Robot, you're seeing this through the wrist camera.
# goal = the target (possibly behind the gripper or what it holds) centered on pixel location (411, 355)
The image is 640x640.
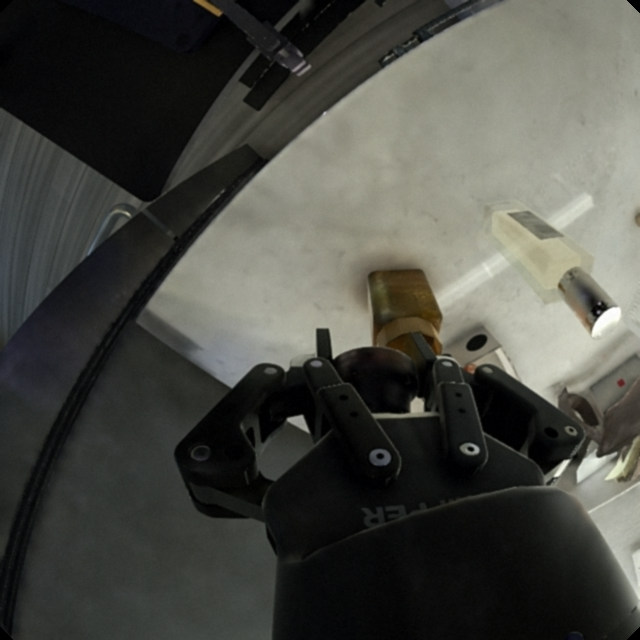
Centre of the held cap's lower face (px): x=370, y=371
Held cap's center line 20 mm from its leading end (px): x=372, y=405
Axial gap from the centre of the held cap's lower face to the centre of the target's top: 19.5 mm
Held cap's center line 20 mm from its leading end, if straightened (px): x=374, y=403
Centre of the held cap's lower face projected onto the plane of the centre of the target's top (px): x=367, y=344
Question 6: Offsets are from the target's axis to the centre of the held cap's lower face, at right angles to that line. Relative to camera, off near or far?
Near
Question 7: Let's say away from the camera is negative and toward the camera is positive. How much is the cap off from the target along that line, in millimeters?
+16.5 mm
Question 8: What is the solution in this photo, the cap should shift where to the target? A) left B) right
B
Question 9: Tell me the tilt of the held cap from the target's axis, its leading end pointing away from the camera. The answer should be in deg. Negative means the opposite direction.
-3
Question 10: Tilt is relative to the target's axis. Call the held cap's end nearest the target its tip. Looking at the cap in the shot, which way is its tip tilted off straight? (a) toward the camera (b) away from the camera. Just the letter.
a
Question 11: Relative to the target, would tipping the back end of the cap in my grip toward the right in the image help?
Yes
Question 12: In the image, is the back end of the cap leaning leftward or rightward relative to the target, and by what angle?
Leftward, 4°
